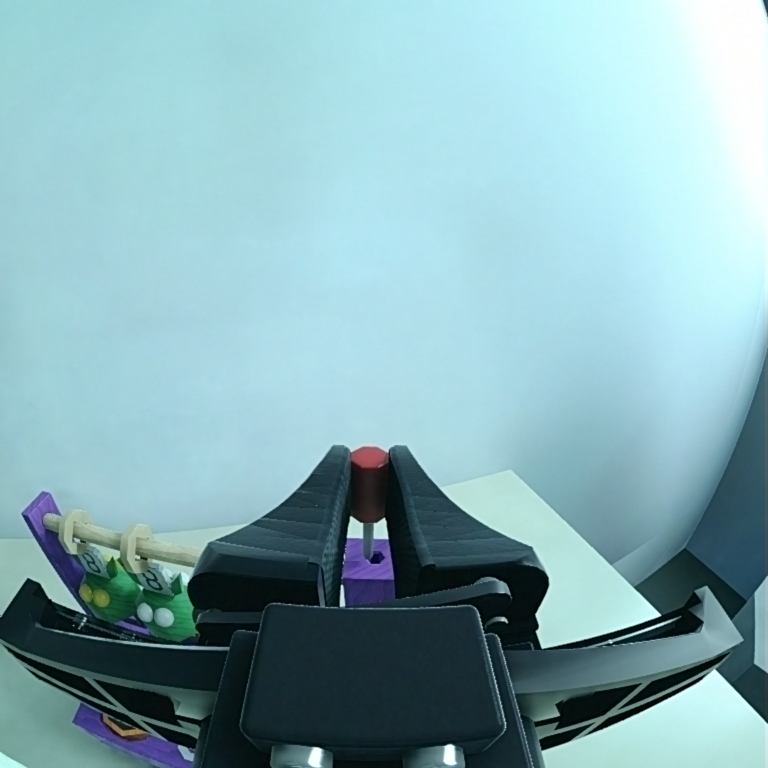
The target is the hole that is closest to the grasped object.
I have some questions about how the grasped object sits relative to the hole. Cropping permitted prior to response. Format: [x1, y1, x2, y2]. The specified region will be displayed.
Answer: [310, 480, 410, 580]
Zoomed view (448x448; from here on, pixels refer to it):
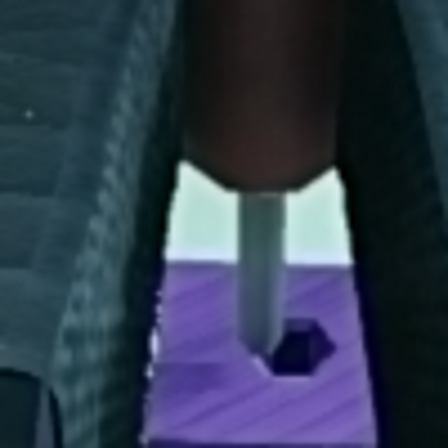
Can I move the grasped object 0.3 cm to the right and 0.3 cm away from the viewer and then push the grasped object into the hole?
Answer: Yes. It's already straight, so go ahead.
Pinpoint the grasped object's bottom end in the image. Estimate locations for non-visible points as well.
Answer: [258, 350]
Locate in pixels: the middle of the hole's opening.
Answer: [290, 347]
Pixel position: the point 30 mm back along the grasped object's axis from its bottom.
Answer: [263, 88]
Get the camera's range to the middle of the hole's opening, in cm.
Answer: 15.6 cm
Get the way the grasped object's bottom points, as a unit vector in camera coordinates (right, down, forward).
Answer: [-0.04, 0.93, 0.37]
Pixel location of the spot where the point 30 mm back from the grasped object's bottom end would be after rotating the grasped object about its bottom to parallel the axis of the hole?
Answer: [256, 92]
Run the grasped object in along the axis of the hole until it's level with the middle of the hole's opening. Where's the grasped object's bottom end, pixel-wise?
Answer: [259, 370]
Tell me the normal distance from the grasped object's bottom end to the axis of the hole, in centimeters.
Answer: 0.4 cm
